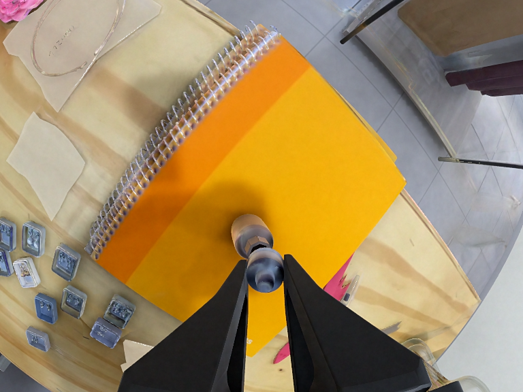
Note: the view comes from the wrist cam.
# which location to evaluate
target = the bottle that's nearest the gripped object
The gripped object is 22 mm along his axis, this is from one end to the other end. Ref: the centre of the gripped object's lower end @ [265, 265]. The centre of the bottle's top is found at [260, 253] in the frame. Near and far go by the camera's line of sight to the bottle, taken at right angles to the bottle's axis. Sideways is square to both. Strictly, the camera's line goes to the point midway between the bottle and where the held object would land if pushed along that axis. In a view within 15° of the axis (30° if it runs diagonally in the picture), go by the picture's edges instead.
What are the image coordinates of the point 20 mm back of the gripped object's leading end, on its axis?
[265, 284]
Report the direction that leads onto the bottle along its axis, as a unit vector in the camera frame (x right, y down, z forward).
[-0.19, -0.17, 0.97]
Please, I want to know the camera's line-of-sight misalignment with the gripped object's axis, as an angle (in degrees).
21°
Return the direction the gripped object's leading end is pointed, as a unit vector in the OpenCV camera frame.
[0.02, -0.10, 0.99]
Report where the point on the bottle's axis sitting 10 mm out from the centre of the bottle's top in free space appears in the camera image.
[264, 261]
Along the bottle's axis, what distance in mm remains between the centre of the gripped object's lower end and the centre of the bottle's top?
12.6 mm
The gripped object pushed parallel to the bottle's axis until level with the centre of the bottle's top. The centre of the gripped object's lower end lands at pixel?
[260, 254]
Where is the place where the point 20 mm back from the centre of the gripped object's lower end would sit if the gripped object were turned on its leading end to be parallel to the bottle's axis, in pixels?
[276, 287]
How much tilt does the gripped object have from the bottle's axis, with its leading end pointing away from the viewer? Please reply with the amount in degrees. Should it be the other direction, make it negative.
9
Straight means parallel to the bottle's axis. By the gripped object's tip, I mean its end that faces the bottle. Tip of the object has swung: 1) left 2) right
2
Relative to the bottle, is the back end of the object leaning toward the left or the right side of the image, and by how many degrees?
Toward the left side, 9 degrees
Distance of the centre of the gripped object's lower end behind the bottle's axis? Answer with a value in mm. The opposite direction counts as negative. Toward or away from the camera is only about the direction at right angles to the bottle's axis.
0.7
